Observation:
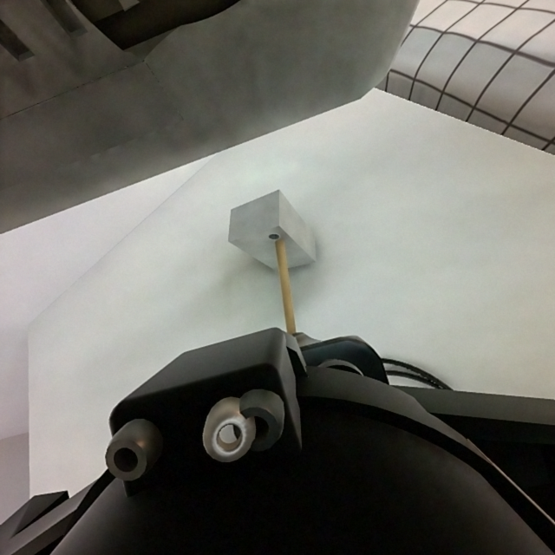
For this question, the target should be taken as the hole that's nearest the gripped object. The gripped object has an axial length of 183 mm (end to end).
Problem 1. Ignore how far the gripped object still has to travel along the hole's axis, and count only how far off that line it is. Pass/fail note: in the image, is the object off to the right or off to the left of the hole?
Off to the right

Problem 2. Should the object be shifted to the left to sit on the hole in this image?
Yes

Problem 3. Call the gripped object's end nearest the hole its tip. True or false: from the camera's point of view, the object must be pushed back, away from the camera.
False

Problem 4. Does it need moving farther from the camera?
No.

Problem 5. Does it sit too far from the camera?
Yes.

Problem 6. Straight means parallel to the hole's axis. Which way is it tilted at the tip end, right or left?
left

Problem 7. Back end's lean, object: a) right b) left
a
